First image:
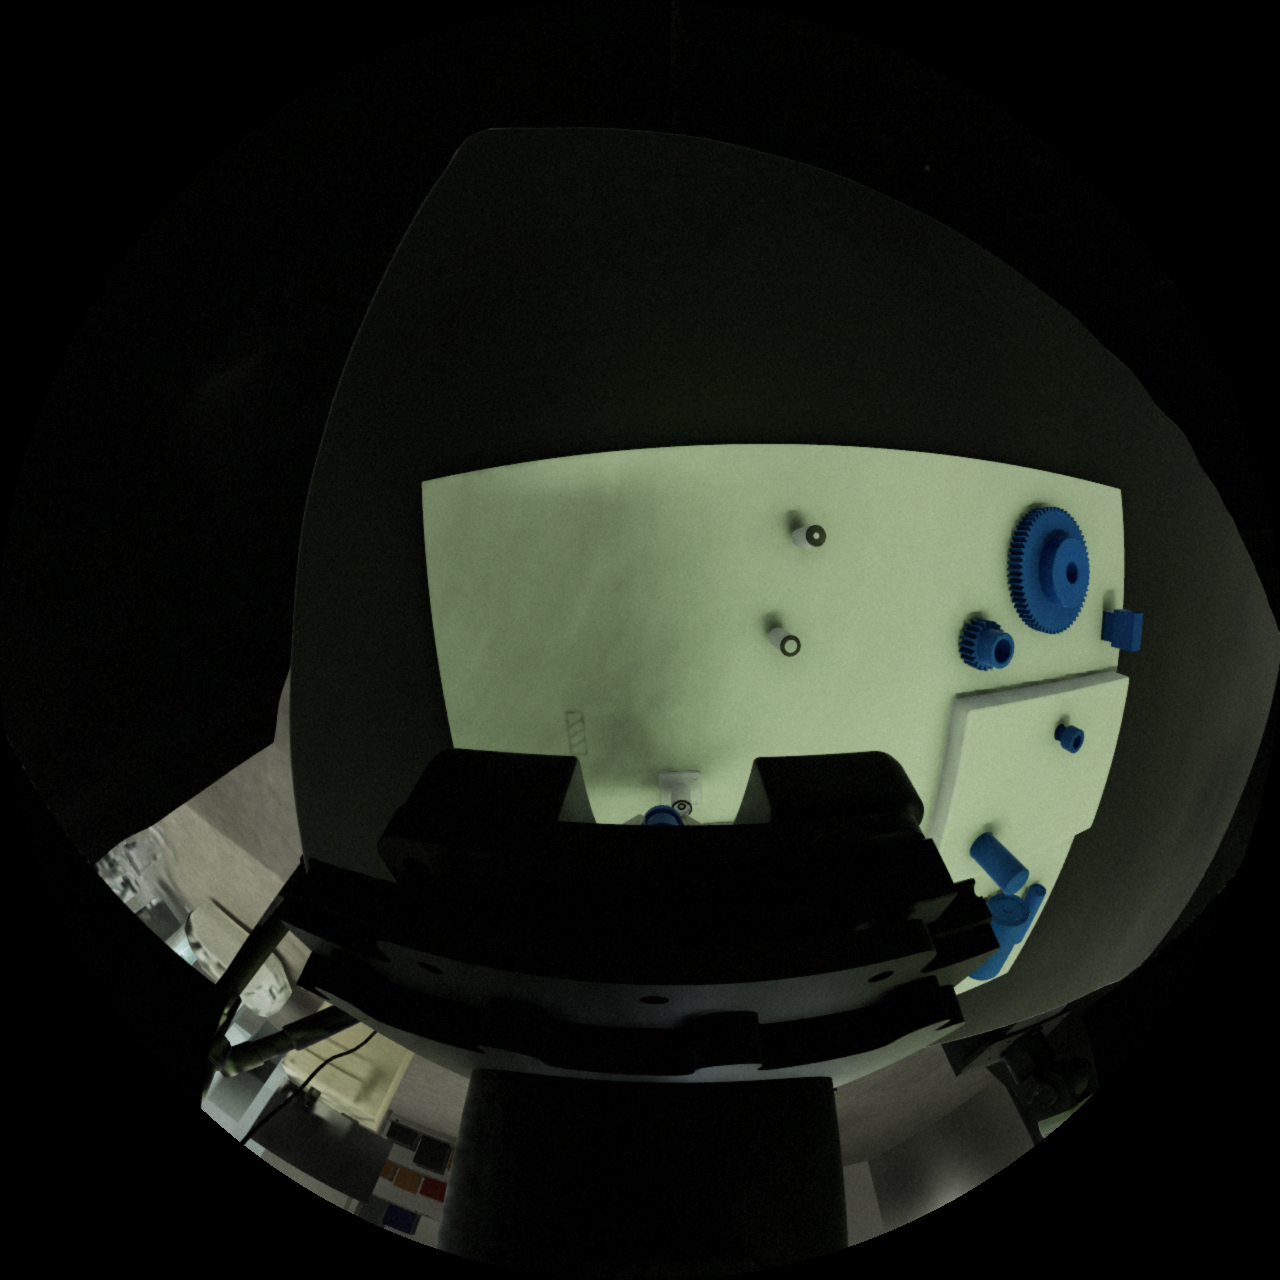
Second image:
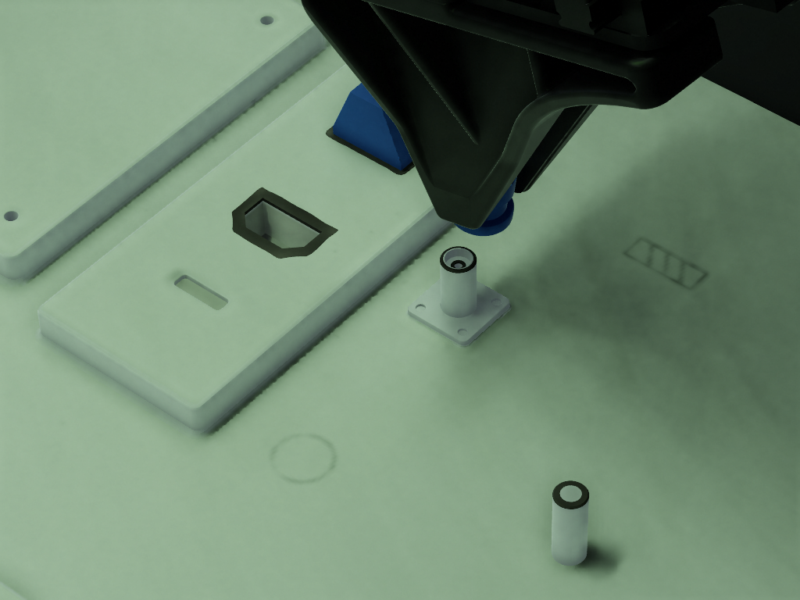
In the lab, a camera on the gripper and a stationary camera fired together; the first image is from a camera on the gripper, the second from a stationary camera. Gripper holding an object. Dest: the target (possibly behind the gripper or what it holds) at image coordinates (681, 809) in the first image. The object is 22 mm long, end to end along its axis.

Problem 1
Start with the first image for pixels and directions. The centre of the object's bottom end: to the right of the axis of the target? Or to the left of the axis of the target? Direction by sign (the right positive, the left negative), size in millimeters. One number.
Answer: -7.7
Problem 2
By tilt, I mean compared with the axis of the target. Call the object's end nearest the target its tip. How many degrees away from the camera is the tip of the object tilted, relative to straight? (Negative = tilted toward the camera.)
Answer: 8°
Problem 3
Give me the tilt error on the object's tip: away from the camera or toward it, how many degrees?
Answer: Away from the camera, 8°
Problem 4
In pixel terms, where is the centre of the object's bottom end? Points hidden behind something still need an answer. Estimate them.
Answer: (662, 821)
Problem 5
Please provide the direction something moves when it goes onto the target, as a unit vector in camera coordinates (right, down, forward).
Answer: [0.05, -0.18, 0.98]
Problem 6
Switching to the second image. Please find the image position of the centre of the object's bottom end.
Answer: (480, 212)
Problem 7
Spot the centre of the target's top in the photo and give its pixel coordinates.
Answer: (458, 258)
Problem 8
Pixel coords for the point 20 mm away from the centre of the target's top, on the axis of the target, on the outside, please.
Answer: (457, 194)
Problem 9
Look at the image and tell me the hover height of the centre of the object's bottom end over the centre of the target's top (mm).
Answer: 8.8 mm
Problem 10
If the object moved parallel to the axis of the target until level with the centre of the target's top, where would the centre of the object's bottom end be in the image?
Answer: (480, 240)
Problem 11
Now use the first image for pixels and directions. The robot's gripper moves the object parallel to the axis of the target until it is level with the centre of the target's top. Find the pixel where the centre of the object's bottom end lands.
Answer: (662, 809)
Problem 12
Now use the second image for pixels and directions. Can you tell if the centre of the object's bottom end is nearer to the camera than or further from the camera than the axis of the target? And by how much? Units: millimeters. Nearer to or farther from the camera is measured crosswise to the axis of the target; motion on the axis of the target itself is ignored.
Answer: further, 5.8 mm
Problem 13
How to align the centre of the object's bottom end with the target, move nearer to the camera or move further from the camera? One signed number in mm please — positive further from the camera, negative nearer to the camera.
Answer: -5.8
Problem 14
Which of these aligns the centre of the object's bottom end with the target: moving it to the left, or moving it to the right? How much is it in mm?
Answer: left, 5.1 mm
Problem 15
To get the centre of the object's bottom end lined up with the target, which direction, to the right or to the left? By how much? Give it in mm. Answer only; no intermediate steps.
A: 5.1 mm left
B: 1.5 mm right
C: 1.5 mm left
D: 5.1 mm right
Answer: A
